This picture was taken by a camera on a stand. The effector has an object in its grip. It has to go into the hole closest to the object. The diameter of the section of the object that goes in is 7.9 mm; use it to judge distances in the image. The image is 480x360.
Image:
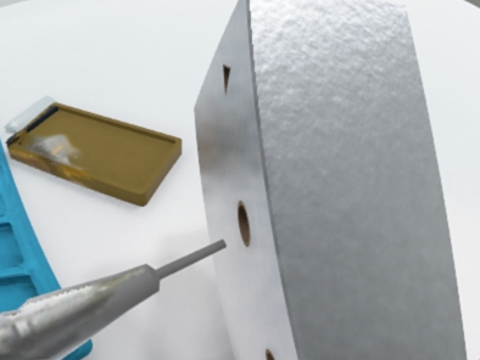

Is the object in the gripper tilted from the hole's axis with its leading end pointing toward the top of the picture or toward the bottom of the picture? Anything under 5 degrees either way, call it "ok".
Up
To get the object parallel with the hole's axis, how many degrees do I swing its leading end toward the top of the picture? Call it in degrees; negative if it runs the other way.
-15
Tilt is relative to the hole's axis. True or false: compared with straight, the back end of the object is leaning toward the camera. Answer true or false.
true
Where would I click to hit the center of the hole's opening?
[243, 223]
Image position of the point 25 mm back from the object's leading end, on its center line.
[123, 291]
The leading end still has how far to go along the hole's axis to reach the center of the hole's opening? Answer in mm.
4.9 mm
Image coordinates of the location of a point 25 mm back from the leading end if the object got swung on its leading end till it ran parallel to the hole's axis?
[114, 260]
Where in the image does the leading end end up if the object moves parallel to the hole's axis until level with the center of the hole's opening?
[245, 239]
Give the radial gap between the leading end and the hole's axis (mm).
3.6 mm
